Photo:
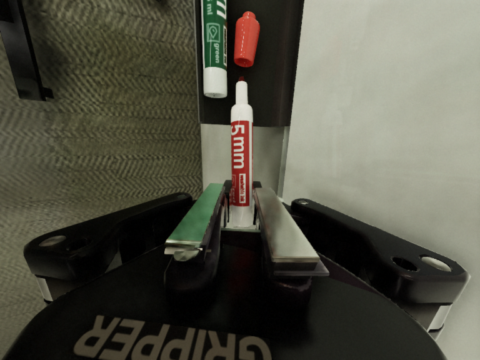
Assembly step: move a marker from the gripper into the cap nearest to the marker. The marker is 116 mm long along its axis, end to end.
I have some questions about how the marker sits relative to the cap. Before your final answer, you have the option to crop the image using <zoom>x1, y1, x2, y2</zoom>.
<zoom>180, 40, 290, 150</zoom>
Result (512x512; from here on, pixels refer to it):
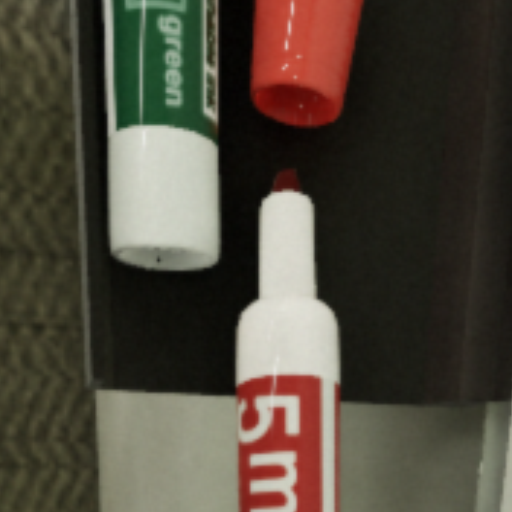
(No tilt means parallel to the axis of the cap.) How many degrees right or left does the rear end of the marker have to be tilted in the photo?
8° left.
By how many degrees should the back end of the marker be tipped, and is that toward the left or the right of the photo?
8°, toward the left.
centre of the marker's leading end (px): (286,171)
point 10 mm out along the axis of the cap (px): (287,172)
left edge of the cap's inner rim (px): (255,98)
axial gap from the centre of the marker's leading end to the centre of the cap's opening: 11.6 mm
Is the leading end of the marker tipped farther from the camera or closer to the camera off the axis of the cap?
farther
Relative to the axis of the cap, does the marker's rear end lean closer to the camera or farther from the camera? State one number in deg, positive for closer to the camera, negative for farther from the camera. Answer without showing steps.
10
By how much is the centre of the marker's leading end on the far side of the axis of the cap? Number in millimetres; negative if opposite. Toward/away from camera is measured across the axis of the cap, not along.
-4.9
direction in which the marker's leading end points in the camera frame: [-0.01, -1.00, -0.09]
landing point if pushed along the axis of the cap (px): (296,91)
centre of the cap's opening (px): (295,106)
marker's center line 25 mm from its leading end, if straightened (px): (266,332)
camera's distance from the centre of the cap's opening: 15.2 cm
